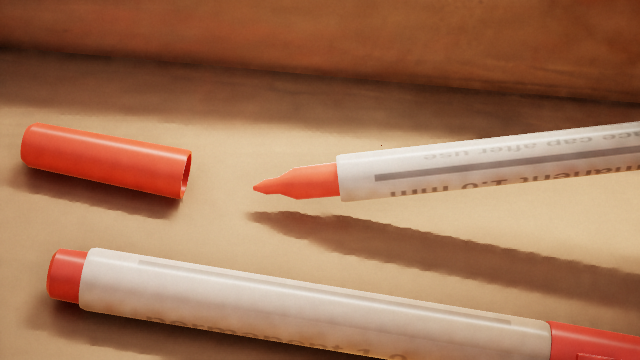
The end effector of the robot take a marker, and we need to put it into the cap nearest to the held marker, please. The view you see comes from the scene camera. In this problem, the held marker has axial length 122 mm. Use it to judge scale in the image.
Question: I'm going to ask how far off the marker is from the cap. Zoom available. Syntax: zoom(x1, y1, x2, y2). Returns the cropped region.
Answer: zoom(130, 100, 360, 330)
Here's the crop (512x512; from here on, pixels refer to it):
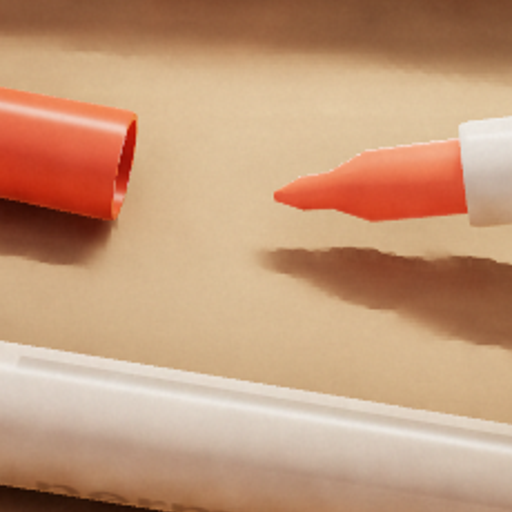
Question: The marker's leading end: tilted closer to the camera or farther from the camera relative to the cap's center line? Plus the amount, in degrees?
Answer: Farther, 2 degrees
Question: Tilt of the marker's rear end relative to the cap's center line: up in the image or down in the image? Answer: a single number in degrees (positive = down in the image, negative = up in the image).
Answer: -17
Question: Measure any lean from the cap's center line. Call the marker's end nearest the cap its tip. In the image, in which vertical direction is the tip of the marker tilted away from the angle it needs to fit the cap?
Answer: Down
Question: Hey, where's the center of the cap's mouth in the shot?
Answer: (124, 166)
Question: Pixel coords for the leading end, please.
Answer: (274, 196)
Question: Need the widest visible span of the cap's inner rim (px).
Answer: 95 px
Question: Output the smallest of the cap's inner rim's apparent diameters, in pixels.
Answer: 13 px
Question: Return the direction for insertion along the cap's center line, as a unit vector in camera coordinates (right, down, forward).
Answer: [-0.98, -0.20, 0.01]
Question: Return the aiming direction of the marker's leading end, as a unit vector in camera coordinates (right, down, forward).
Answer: [-0.99, 0.11, 0.05]
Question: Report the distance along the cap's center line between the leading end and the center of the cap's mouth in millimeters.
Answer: 16 mm
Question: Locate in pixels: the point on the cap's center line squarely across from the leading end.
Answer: (274, 196)
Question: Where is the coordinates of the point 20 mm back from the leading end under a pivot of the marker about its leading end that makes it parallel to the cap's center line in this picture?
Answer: (461, 234)
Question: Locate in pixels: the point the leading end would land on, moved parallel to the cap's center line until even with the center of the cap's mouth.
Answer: (125, 167)
